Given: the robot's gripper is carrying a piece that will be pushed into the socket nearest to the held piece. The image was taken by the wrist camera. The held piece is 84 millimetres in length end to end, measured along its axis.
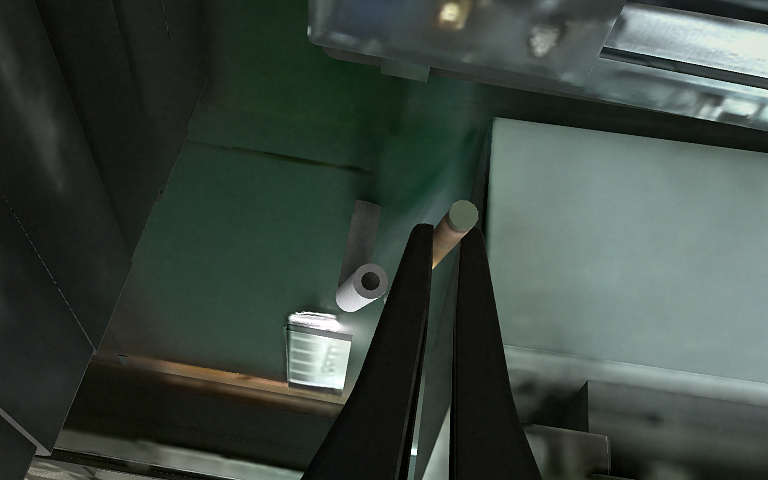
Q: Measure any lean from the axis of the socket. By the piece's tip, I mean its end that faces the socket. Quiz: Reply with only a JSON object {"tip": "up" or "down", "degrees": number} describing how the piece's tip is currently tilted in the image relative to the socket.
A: {"tip": "down", "degrees": 3.7}
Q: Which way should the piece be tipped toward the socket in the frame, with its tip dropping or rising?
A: rising
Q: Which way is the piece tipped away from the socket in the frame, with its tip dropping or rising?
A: dropping
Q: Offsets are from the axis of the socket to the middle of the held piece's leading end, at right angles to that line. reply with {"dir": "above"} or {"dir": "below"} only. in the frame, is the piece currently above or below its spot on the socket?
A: {"dir": "below"}
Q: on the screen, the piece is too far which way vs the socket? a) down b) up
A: a
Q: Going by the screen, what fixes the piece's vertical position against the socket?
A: Bring it higher
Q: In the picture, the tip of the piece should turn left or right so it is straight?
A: left
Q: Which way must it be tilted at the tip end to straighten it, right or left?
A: left
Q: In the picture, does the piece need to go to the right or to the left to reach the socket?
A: It needs to go to the left.
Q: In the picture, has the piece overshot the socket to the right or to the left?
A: It has overshot to the right.
